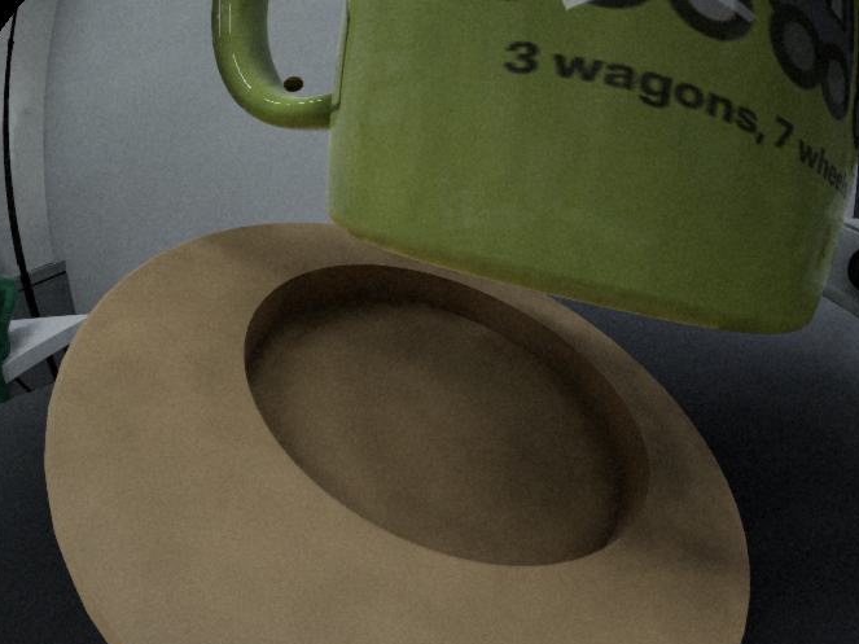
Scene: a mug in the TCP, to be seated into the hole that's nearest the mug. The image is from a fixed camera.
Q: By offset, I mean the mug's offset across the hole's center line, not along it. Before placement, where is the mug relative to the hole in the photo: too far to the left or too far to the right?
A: It's too far to the right.
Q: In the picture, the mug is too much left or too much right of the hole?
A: Too much right
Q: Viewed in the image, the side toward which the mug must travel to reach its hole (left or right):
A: Left
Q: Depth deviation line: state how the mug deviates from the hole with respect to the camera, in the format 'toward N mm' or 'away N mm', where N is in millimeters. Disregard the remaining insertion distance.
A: away 3.5 mm
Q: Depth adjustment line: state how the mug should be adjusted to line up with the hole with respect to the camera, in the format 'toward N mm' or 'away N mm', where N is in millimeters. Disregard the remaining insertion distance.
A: toward 3.5 mm
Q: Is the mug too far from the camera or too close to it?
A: Too far from the camera, by 3.5 mm.
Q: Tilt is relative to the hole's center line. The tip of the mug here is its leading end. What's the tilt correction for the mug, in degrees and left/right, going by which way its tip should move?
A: 16° left
